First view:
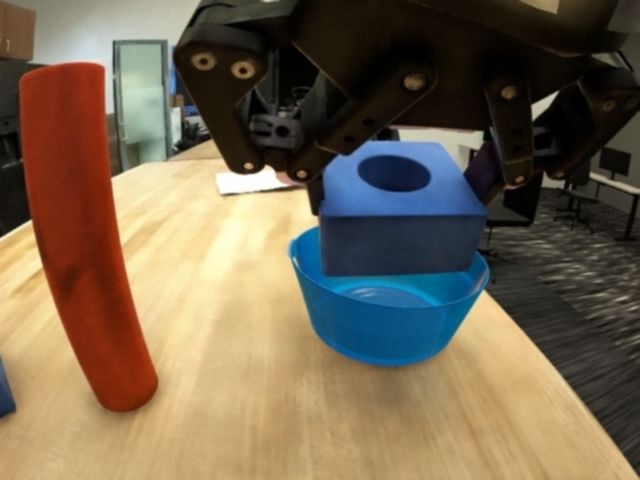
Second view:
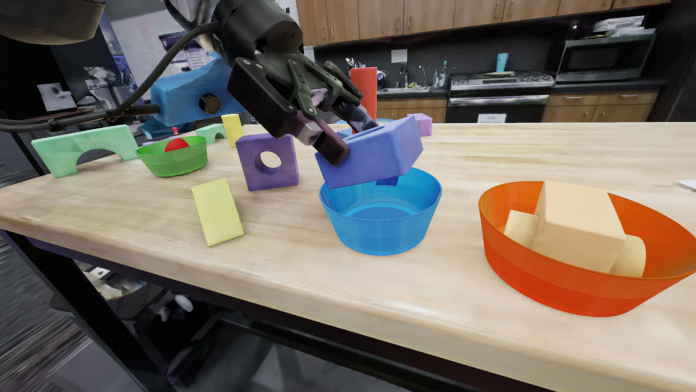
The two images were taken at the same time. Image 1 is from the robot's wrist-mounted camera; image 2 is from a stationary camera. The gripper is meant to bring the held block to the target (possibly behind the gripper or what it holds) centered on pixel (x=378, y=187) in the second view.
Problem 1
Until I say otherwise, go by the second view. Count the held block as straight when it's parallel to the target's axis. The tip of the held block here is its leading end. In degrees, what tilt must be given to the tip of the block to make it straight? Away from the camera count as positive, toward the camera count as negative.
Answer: +9°
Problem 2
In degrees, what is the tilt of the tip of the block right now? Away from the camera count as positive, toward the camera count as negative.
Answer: -9°
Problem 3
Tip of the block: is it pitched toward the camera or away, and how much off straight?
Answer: Toward, 9°
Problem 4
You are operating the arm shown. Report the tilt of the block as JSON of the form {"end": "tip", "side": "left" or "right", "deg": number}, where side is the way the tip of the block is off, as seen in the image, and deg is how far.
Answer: {"end": "tip", "side": "right", "deg": 16}
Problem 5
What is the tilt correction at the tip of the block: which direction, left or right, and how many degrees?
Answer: Left, 16°
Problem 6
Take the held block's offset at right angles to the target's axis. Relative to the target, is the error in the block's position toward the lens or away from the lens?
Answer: Away from the lens
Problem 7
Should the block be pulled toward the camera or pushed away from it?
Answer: pulled
